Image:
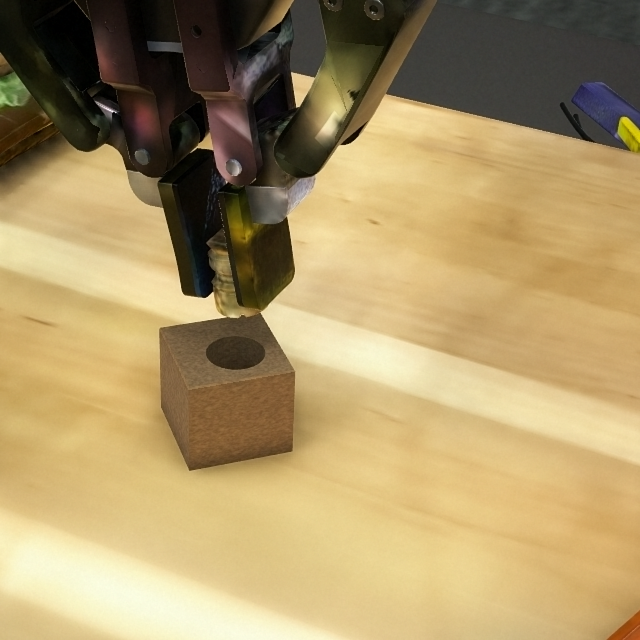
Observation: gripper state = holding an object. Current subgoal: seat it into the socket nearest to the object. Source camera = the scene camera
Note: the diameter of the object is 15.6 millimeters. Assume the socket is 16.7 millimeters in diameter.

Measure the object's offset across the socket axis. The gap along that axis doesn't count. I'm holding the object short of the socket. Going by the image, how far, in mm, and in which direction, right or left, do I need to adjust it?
2.2 mm, left

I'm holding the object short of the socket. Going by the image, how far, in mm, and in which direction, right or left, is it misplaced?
2.2 mm, right

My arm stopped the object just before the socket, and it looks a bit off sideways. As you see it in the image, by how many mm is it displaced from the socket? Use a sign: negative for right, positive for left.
-2.2 mm

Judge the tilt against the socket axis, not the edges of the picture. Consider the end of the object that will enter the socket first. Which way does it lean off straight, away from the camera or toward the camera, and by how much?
Toward the camera, 3°

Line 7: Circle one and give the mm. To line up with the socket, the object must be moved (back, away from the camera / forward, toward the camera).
Forward, toward the camera, 4.6 mm

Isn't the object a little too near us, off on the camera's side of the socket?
No

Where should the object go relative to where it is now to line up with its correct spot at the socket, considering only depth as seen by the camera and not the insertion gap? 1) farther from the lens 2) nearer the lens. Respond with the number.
2

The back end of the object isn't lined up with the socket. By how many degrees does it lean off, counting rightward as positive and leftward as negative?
-9°

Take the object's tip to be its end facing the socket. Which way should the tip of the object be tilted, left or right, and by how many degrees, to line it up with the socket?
Left, 9 degrees

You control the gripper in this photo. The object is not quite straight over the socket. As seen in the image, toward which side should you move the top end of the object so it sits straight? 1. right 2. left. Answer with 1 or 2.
1
